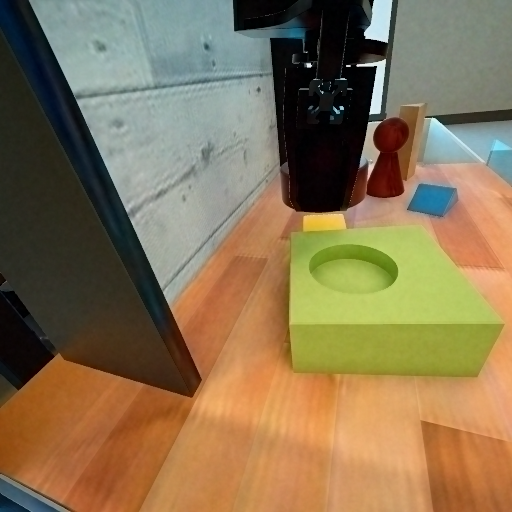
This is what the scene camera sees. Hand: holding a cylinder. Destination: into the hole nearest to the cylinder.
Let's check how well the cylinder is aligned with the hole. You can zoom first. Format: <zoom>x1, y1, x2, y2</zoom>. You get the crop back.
<zoom>230, 150, 430, 350</zoom>
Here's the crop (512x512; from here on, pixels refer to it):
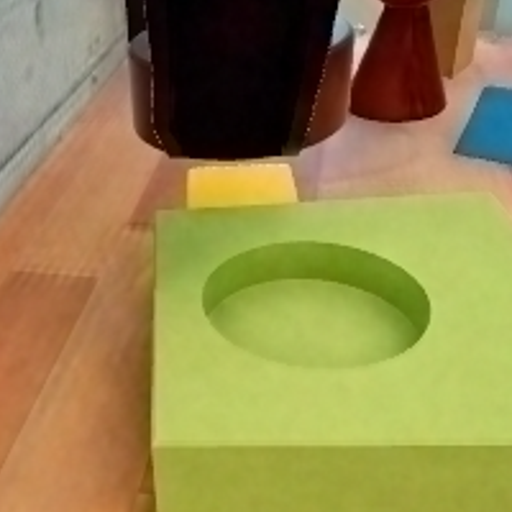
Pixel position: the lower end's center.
(237, 118)
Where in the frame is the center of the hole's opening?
(311, 297)
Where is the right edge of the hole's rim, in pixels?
(430, 302)
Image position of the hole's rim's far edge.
(308, 241)
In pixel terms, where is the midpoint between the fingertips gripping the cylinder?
(224, 105)
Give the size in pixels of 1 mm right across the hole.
5.4
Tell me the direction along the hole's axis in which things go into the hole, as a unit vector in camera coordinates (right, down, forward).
[0.13, 0.83, 0.54]
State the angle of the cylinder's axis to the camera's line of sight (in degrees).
68 degrees
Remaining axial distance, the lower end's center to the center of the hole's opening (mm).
30.2 mm
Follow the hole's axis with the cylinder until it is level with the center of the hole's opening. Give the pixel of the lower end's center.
(236, 248)
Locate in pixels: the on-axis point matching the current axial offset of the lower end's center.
(322, 154)
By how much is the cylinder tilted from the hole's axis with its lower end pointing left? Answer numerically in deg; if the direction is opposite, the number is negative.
-1
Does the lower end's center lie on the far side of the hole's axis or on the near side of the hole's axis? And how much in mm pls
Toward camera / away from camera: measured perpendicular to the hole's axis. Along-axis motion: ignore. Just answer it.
Far side, 17.1 mm
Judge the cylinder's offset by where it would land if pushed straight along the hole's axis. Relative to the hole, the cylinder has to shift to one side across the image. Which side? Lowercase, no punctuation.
right
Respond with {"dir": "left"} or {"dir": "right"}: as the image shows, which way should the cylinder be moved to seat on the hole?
{"dir": "right"}
